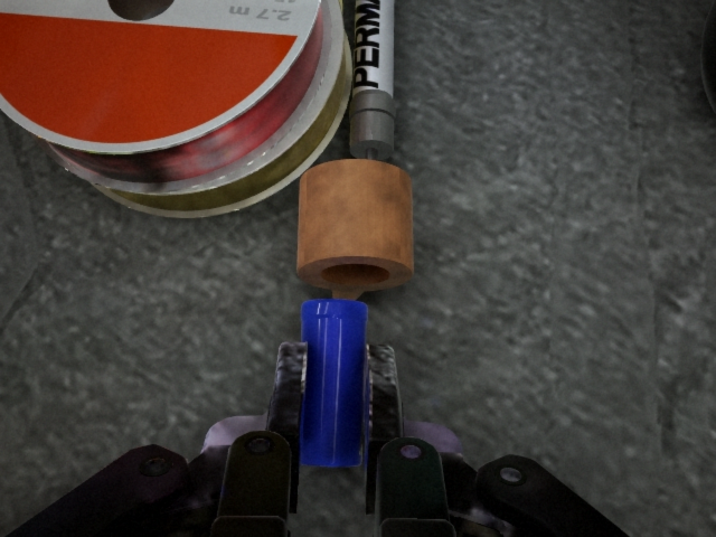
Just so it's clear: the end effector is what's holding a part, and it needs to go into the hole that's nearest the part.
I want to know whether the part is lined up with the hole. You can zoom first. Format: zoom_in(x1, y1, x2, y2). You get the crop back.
zoom_in(190, 200, 480, 490)
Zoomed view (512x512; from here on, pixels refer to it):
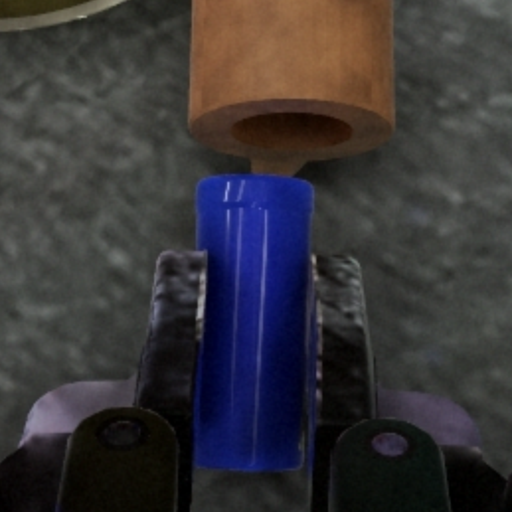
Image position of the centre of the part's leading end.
(255, 182)
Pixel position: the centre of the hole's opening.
(291, 132)
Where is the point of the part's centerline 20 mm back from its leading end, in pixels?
(251, 320)
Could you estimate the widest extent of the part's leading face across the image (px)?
118
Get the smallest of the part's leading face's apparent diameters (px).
18
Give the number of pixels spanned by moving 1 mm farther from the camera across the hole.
2.1
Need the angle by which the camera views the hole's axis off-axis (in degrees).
72
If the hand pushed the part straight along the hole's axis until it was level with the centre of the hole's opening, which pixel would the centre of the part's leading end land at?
(255, 135)
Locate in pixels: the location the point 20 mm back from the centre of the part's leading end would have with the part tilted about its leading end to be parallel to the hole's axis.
(253, 318)
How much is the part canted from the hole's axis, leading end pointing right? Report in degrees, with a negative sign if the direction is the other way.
1
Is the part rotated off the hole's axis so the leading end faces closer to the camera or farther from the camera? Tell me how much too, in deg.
7° closer
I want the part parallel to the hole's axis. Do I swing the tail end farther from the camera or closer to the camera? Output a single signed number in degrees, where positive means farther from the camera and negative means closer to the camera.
-7
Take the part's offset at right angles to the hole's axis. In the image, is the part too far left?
Yes
